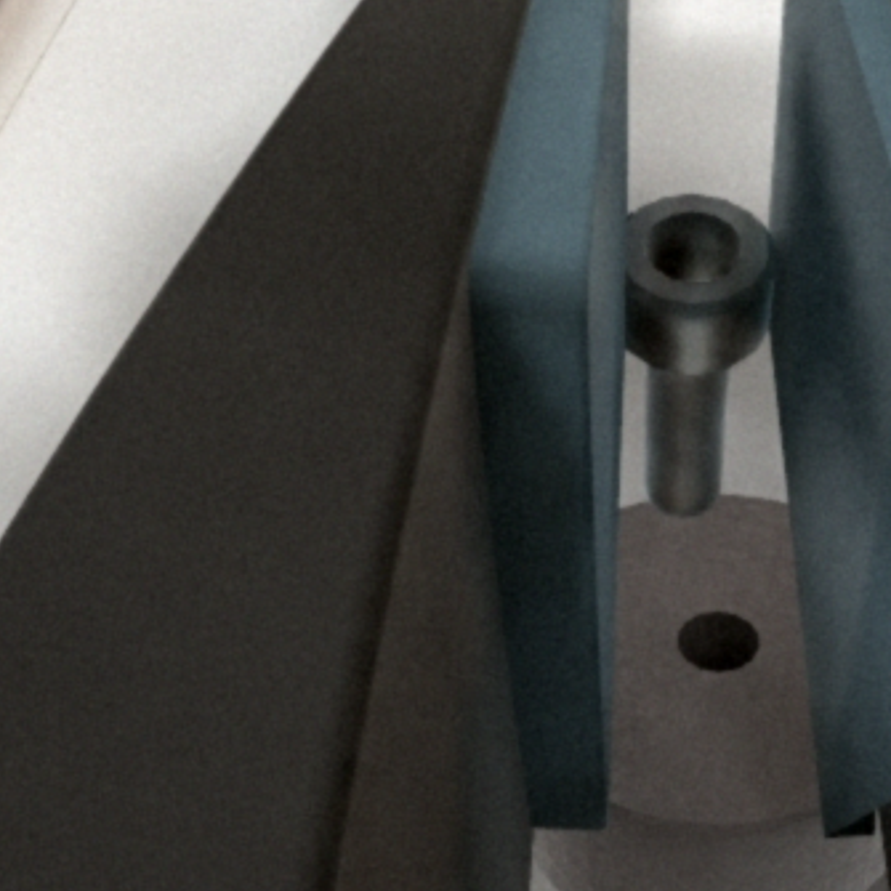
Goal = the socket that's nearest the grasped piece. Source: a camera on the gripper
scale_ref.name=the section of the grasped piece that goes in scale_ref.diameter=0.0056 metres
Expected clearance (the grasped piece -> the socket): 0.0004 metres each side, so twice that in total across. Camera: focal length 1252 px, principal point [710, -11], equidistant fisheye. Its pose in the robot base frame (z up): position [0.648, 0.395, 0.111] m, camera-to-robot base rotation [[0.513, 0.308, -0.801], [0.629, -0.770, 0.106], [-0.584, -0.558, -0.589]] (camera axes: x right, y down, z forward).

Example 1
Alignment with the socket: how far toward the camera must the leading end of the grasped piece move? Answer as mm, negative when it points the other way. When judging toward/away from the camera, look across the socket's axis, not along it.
2.6
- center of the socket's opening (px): [718, 641]
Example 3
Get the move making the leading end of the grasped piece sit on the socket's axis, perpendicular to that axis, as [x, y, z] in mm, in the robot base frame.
[3.8, 0.9, -0.8]
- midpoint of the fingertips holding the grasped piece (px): [697, 82]
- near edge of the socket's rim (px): [717, 672]
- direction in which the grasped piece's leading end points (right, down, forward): [-0.04, 0.82, 0.58]
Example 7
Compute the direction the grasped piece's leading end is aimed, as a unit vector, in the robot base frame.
[-0.23, -0.59, -0.77]
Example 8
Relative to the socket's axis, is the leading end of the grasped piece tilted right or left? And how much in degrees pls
left, 1°
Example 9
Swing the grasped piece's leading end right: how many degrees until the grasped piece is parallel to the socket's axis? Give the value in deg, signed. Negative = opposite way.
1
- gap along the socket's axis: 14.2 mm
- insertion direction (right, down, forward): [-0.03, 0.94, 0.35]
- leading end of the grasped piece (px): [682, 488]
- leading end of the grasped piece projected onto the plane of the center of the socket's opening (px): [679, 615]
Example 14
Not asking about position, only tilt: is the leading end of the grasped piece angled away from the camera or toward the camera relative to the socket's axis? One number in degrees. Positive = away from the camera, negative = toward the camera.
15
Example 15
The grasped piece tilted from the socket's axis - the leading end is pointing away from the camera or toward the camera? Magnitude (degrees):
away, 15°
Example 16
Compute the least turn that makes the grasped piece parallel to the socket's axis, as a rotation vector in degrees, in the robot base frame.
[-7, -10, 9]
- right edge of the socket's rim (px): [760, 642]
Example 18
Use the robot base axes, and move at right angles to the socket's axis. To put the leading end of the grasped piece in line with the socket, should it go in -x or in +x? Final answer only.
+x
